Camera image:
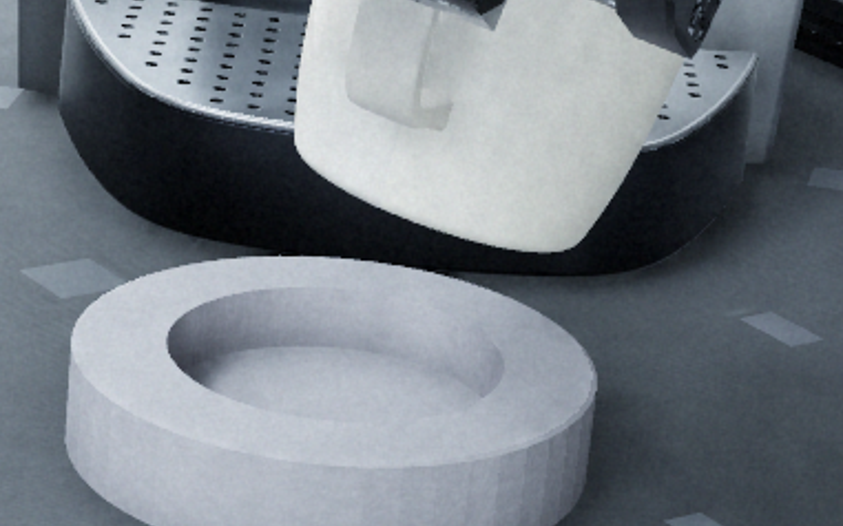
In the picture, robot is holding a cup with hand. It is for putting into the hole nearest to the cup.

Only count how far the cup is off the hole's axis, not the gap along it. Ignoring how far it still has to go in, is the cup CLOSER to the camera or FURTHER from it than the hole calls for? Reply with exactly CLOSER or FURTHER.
CLOSER
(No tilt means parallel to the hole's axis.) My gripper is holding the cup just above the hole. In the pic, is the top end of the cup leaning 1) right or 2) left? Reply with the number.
1
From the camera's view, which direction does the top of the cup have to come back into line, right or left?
Left
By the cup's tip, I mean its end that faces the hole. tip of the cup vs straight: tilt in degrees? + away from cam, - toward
-7°
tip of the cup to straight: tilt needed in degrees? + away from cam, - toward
+7°
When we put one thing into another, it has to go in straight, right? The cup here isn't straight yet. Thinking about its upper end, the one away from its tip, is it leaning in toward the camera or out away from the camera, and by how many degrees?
Out away from the camera, 7 degrees.
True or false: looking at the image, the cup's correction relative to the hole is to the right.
False
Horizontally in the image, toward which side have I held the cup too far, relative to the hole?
The right.
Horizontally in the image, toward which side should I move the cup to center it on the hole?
The left.
